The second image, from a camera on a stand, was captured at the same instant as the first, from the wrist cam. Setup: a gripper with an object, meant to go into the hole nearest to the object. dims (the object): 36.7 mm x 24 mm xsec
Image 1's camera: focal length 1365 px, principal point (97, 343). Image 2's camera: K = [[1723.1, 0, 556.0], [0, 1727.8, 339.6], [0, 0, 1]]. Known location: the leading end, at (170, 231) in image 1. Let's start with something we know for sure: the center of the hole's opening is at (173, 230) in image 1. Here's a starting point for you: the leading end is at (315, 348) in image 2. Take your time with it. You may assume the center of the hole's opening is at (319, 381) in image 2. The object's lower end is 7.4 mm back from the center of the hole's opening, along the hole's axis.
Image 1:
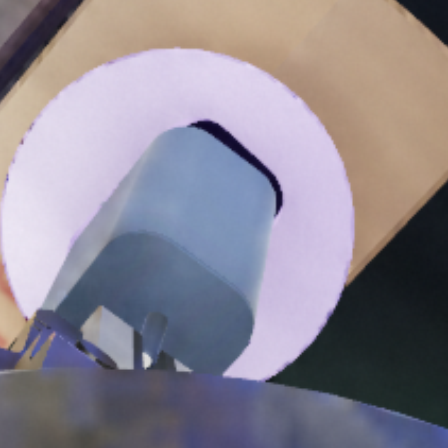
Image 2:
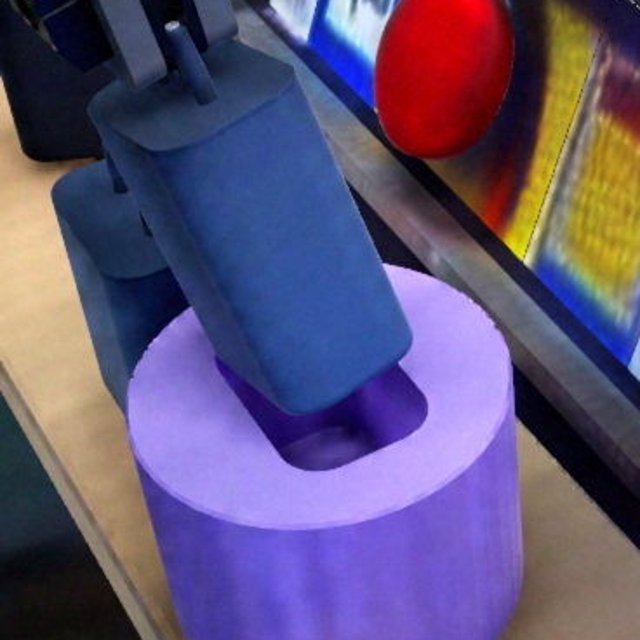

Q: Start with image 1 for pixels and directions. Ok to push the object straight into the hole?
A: No. Swing the object's back end 3° to the right and 18° toward the top of the picture, pivoting on its leading end. Roll it 4° clockwise, as seen from its back end. Then slide it straight in.
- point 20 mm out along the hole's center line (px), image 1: (162, 237)
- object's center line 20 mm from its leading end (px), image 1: (153, 278)
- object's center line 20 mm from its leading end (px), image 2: (264, 245)
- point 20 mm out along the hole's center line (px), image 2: (304, 287)
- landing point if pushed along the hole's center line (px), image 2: (320, 382)
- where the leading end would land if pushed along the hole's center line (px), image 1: (174, 228)
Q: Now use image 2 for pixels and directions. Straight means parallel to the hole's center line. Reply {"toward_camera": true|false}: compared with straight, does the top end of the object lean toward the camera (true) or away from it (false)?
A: {"toward_camera": false}
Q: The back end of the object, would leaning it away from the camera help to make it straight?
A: No
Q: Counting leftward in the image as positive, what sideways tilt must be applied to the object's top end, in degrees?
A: -15°
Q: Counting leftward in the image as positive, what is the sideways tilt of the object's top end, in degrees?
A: 15°
